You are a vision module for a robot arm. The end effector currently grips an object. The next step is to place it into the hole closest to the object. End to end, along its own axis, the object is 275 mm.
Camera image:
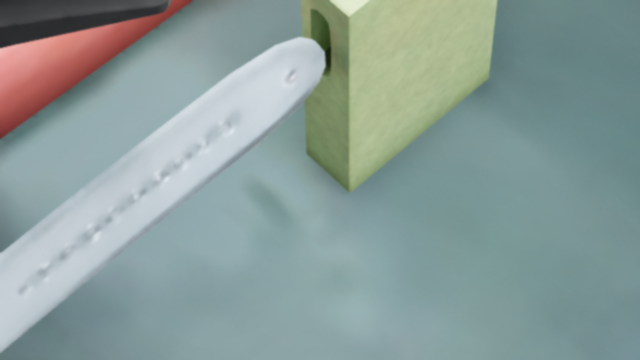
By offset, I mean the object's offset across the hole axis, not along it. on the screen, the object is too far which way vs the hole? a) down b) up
a
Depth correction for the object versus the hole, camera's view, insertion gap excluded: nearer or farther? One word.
farther
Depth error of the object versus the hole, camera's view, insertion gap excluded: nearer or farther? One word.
nearer
